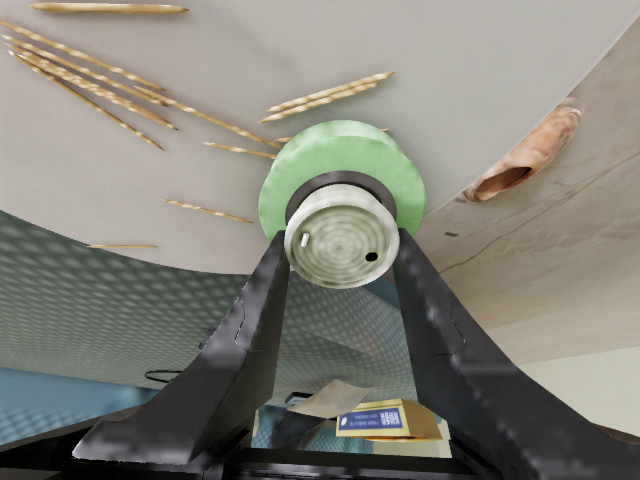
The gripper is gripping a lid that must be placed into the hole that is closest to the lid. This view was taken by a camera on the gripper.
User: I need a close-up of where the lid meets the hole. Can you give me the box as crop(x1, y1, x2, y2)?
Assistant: crop(250, 140, 420, 310)
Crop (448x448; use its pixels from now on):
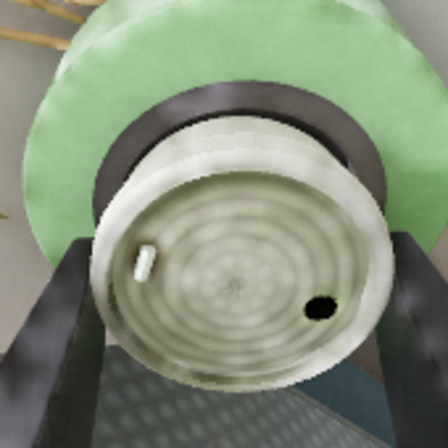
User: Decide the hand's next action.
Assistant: Swing the lid's back end 9° to the far side, pivoting on its leading end. Shift the lid 4.5 mm to the far side. Then guide it straight in.
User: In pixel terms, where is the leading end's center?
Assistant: (235, 231)
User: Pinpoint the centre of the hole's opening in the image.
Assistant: (237, 219)
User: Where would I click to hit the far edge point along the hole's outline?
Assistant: (243, 299)
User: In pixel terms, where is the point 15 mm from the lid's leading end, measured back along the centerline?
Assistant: (238, 275)
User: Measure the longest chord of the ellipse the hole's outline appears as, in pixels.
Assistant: 242
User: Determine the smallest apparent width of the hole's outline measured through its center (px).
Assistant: 189
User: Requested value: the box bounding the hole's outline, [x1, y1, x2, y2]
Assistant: [118, 109, 358, 299]
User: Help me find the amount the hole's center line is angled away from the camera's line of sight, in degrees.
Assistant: 39
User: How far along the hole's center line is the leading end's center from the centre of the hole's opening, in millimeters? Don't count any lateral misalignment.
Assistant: 9.2 mm
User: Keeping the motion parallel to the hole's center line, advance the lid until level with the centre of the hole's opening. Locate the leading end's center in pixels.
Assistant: (233, 203)
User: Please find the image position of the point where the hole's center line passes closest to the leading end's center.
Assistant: (239, 247)
